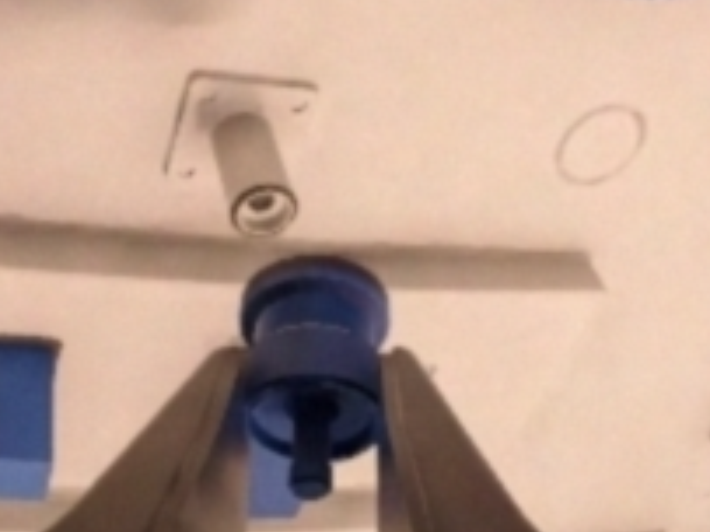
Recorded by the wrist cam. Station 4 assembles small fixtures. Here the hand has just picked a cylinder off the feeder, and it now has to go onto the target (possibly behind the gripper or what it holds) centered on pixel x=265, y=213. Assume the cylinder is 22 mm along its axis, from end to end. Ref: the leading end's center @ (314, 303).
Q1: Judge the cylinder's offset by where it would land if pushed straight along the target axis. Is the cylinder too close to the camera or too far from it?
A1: Too close

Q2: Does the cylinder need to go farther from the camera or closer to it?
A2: Farther from the camera, by 9.5 mm.

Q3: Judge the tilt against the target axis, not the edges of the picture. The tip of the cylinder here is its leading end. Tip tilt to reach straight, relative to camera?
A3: 4° toward the camera.

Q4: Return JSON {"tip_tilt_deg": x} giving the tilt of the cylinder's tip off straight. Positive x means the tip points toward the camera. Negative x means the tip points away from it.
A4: {"tip_tilt_deg": -4}

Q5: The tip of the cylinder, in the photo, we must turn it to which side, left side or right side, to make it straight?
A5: left

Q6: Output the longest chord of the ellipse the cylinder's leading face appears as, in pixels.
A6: 149 px

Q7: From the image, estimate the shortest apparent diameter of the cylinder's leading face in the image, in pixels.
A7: 101 px

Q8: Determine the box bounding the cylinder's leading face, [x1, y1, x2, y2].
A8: [240, 250, 389, 351]

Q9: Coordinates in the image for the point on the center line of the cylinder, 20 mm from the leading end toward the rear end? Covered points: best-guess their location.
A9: (310, 469)

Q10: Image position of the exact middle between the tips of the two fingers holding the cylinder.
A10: (305, 376)

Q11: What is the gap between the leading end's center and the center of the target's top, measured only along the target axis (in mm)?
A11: 24.7 mm

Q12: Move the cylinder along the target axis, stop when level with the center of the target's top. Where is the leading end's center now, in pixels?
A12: (264, 151)

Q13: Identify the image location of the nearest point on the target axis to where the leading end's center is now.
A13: (313, 366)
